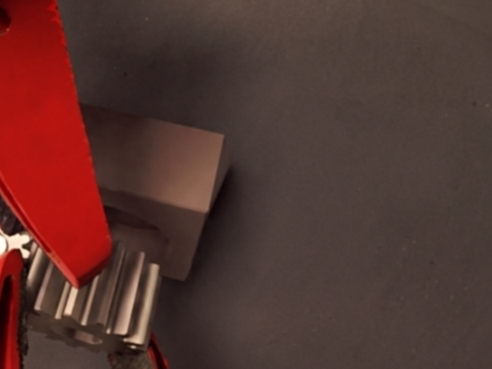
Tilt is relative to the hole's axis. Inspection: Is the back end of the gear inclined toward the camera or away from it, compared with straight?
The back end is inclined 4° toward the camera.
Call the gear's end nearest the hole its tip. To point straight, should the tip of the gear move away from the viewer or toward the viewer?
toward
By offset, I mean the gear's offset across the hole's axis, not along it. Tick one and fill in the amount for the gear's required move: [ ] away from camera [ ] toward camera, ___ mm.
Away from camera, 20.3 mm
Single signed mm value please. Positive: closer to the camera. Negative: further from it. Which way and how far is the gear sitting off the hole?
20.3
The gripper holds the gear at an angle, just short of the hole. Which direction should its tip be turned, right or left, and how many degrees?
Right, 3 degrees
